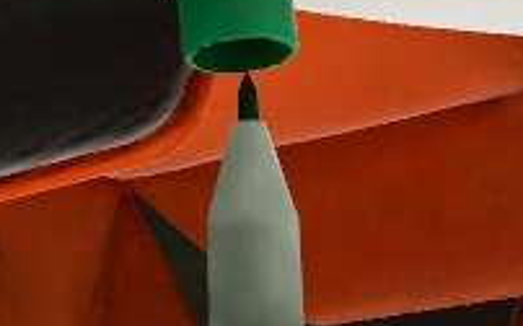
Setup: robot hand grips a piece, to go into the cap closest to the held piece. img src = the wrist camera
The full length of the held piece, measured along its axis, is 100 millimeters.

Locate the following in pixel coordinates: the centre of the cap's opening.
x=241, y=55
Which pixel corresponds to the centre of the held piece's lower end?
x=246, y=69
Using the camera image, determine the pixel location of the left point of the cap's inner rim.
x=191, y=60
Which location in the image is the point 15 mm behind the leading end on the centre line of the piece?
x=252, y=230
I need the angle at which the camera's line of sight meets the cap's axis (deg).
71
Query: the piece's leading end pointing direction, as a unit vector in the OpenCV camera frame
[0.01, -0.97, 0.24]
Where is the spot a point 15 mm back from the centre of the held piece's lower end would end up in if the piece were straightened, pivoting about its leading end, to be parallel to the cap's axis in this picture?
x=264, y=225
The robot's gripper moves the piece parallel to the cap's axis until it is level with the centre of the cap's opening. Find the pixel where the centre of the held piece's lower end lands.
x=244, y=55
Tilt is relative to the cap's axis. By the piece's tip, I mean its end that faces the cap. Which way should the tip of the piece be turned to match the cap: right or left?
Left
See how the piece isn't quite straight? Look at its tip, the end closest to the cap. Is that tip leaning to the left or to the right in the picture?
Right
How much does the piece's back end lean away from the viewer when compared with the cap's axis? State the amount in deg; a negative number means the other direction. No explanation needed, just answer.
9
